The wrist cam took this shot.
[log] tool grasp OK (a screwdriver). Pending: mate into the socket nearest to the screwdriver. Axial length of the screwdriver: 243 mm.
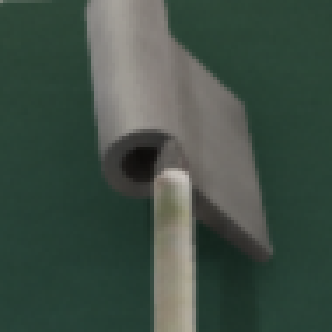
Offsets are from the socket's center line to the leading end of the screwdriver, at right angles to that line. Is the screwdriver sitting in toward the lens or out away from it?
in

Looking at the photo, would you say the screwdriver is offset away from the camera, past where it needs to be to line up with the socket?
No

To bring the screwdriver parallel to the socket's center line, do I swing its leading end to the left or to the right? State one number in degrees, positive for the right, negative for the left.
-4

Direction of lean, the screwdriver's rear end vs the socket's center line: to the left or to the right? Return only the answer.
left

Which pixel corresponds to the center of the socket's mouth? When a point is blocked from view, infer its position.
[144, 164]

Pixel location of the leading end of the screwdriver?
[171, 143]

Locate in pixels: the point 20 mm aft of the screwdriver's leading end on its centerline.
[174, 226]

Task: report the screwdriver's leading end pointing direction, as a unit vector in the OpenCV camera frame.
[0.05, -0.78, 0.63]

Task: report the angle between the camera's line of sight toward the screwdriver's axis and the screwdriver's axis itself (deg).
38

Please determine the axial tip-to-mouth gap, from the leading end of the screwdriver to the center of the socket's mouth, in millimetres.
2.6

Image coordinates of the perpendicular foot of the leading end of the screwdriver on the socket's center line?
[146, 174]

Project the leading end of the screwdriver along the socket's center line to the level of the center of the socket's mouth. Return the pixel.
[170, 133]

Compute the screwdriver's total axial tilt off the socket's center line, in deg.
4
